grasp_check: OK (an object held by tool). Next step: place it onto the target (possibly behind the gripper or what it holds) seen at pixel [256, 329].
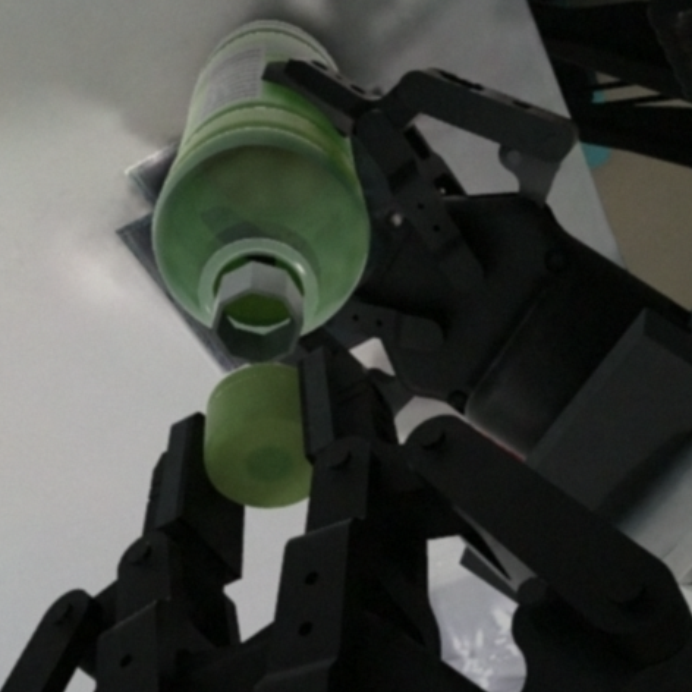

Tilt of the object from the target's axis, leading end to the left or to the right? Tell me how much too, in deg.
left, 2°
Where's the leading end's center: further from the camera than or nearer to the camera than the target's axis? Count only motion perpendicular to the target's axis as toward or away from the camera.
further
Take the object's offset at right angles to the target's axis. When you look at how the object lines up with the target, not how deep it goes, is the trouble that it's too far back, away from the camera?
Yes
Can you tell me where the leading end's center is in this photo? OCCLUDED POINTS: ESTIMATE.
(268, 414)
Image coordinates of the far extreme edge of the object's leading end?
(266, 461)
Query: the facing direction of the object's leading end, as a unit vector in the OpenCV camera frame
[-0.08, -0.59, 0.80]
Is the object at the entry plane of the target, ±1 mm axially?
no
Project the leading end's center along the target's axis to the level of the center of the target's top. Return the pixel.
(270, 352)
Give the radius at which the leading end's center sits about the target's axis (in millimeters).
7.9 mm
